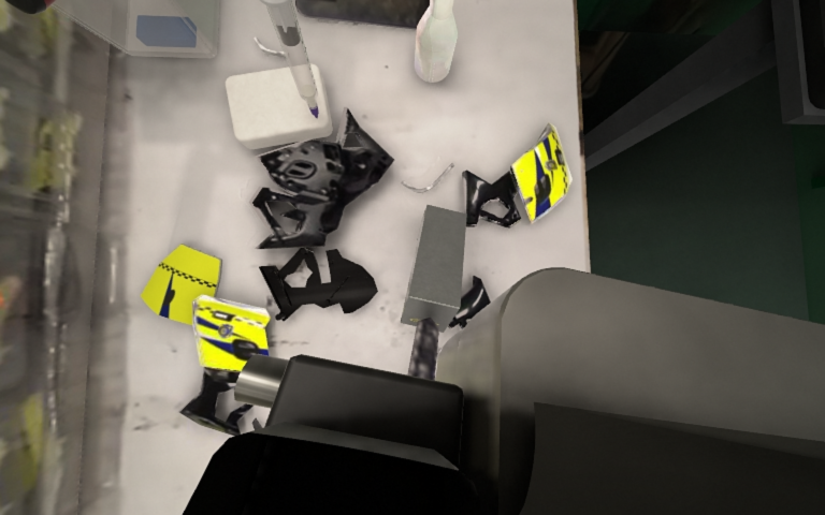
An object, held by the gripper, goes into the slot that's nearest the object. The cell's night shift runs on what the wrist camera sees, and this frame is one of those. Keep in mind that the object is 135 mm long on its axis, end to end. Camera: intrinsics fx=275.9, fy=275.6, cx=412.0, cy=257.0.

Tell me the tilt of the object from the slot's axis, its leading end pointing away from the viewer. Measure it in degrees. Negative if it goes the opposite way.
-4
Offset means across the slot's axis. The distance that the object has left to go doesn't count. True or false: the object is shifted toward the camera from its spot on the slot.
True
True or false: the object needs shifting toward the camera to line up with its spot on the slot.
False
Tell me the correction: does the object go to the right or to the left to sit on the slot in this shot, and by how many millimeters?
To the left, 2 millimeters
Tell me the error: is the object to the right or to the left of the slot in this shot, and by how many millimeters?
To the right, 2 millimeters
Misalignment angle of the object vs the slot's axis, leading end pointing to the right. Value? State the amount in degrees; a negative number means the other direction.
-1
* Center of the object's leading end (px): (428, 317)
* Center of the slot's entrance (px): (424, 322)
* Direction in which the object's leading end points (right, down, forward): [0.15, -0.83, 0.54]
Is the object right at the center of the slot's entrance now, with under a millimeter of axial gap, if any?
Yes
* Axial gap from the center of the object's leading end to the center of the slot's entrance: 0 mm
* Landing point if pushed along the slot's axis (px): (428, 316)
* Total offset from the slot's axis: 7 mm
